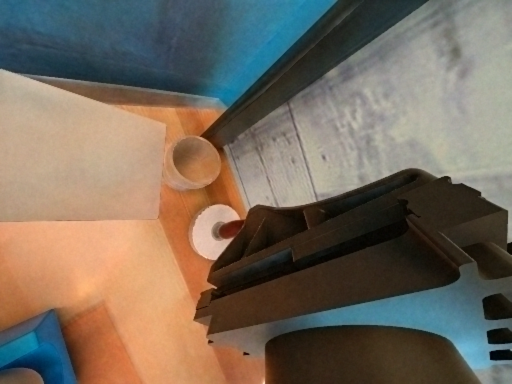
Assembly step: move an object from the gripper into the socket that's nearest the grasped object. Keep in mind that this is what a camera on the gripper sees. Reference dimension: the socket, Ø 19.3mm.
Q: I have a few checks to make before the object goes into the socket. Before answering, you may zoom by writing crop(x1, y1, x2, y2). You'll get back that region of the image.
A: crop(190, 190, 290, 290)
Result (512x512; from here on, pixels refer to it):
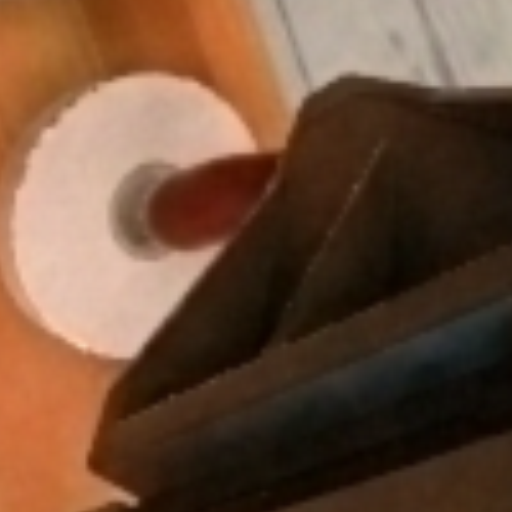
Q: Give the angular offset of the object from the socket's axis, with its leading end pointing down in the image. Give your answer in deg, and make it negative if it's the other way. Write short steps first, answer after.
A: Leading end at (169, 216)
30 mm back along its center line: (256, 189)
If it were straight, that would be at (241, 226)
The difference has a component of 38.5 px up in the image
At about 5.07 px/mm, that's 38.5 / 5.07 = 7.6 mm
Its rear end leans asin(7.6 / 30) = 15° that way, so its leading end points down in the image
Answer: +15
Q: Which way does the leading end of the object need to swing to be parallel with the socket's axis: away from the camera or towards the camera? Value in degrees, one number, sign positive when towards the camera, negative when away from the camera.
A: -6
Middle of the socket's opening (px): (154, 210)
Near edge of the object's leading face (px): (139, 211)
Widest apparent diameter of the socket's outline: 83 px
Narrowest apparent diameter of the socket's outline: 71 px
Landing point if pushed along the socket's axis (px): (146, 212)
